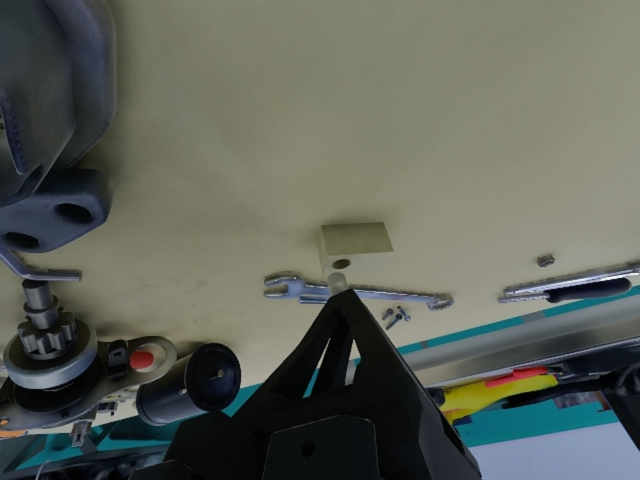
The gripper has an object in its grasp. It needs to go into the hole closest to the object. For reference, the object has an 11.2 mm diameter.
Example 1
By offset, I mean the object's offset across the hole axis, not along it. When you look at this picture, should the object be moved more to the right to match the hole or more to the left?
right
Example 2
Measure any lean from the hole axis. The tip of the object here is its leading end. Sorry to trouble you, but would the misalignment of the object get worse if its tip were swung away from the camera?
Yes
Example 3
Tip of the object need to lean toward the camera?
Yes
